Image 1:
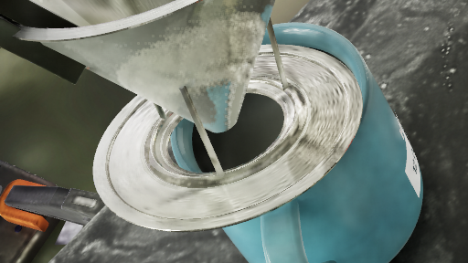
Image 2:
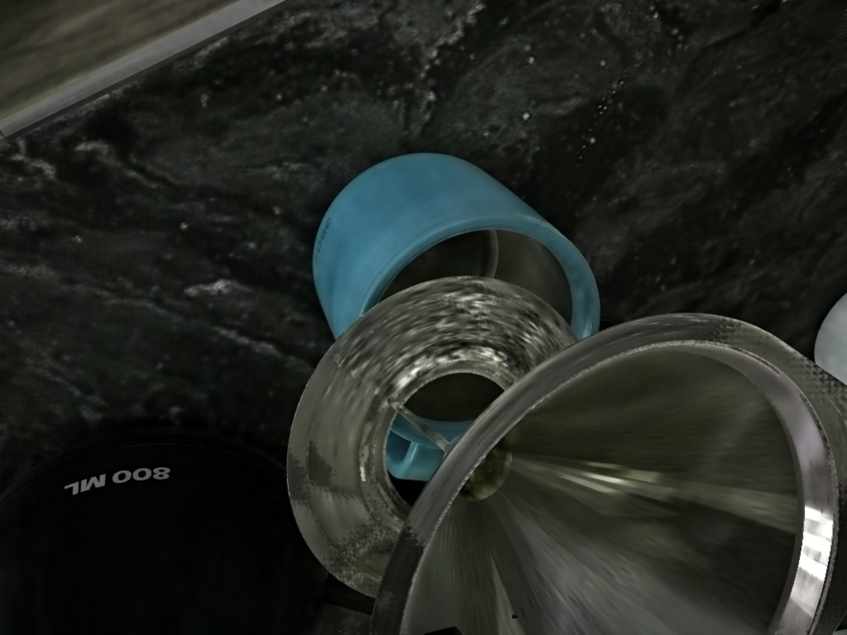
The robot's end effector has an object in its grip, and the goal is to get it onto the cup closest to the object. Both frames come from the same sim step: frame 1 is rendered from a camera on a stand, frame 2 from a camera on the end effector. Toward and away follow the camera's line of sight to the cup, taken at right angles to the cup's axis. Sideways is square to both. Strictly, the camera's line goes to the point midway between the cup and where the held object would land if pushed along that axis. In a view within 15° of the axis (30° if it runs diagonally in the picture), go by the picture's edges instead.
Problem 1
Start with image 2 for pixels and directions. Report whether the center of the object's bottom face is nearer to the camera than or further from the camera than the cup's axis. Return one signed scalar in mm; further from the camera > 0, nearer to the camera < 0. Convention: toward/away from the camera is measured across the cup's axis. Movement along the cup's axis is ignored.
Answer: 11
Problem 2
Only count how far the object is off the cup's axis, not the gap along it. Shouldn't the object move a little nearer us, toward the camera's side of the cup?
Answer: Yes
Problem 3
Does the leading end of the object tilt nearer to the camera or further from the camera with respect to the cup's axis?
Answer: Further
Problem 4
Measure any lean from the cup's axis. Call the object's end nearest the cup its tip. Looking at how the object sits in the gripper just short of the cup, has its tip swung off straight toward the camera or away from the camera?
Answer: Its tip has swung 7° away from the camera.
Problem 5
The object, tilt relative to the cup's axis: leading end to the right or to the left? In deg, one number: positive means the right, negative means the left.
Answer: -14
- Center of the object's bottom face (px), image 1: (226, 132)
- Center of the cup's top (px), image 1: (265, 104)
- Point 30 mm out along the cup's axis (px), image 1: (235, 56)
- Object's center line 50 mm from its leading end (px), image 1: (179, 16)
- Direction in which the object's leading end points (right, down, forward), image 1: [0.29, 0.75, 0.59]
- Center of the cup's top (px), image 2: (482, 342)
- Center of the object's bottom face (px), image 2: (453, 443)
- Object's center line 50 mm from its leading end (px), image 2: (551, 519)
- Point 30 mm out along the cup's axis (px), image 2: (520, 391)
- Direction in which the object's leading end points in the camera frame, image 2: [-0.41, -0.18, 0.90]
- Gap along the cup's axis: 20 mm
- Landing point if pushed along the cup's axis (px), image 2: (434, 407)
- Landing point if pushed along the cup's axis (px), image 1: (246, 162)
